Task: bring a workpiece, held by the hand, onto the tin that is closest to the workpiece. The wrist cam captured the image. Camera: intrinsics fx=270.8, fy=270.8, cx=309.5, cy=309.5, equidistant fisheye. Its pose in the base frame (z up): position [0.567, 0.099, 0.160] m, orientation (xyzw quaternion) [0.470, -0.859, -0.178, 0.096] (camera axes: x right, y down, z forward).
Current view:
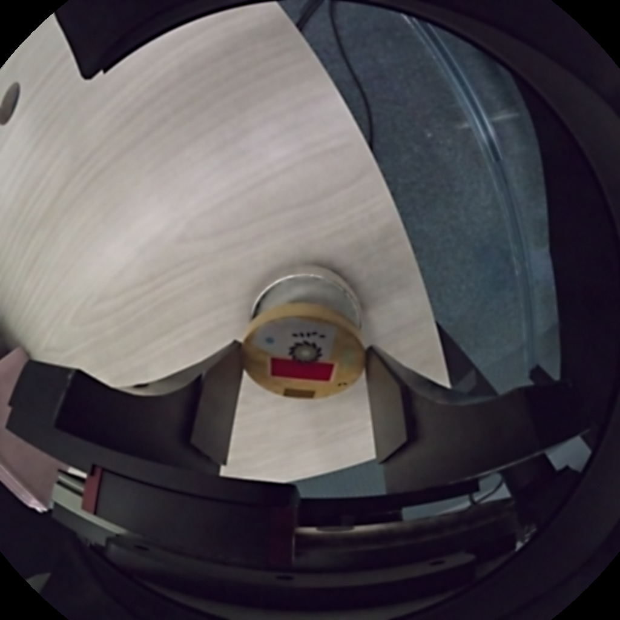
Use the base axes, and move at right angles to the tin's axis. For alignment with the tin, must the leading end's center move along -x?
No
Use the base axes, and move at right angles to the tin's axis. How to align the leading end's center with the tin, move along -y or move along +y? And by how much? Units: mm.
-y, 5.9 mm
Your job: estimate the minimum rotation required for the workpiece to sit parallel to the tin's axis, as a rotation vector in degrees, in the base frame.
[9, 11, 0]
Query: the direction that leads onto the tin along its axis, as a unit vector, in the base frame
[0.00, 0.00, -1.00]
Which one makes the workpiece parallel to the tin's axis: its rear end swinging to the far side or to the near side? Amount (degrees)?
Near side, 14°
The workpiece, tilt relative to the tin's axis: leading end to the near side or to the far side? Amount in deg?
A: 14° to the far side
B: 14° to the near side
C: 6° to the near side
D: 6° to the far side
B
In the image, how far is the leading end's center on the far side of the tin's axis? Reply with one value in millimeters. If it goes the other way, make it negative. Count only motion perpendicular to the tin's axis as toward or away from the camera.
9.8
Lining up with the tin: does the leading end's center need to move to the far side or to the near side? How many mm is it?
Near side, 9.8 mm
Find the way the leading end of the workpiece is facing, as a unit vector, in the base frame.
[0.19, -0.16, -0.97]
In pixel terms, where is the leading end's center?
(303, 352)
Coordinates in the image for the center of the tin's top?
(305, 328)
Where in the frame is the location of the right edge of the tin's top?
(361, 330)
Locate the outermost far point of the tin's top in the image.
(303, 374)
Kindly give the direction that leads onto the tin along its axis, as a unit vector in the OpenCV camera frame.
[0.00, -0.40, 0.92]
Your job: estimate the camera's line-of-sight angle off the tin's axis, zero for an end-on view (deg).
27°
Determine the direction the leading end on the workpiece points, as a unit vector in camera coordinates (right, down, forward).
[0.03, -0.61, 0.79]
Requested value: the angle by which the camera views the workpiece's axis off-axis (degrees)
47°
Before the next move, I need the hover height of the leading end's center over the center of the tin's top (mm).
10.9 mm
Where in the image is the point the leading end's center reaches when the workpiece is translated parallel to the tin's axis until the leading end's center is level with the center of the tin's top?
(303, 342)
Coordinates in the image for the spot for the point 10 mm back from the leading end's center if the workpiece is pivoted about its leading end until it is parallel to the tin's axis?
(303, 362)
